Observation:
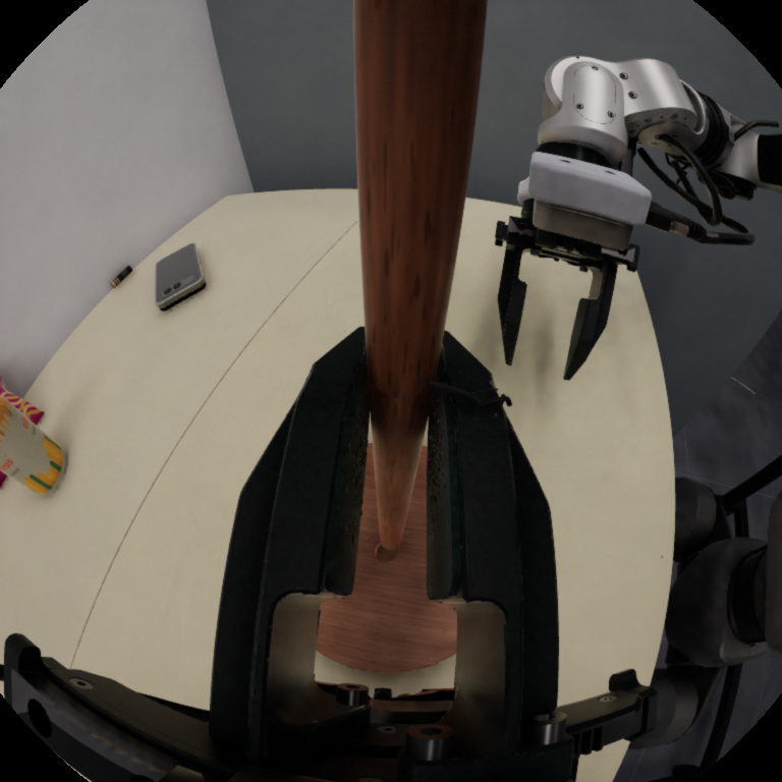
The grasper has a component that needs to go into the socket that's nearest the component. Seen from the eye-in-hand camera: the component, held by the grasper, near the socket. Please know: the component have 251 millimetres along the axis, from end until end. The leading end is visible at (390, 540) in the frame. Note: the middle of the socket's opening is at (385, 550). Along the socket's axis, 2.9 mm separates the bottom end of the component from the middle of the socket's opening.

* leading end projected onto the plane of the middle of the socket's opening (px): (391, 541)
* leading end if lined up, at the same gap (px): (384, 549)
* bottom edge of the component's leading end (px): (390, 550)
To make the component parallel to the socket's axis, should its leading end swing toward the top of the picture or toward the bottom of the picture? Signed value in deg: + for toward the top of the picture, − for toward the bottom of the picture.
0
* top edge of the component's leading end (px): (390, 530)
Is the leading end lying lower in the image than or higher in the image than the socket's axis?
higher
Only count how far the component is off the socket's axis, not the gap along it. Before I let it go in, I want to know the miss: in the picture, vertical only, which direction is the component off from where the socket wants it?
Up
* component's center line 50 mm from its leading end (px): (392, 519)
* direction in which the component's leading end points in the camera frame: [-0.01, 0.58, 0.81]
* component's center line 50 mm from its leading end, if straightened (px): (381, 518)
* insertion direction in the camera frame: [0.08, 0.59, 0.81]
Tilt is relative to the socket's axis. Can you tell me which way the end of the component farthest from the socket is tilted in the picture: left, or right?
Right
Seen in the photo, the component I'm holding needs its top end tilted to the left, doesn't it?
Yes
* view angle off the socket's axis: 11°
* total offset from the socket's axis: 6.7 mm
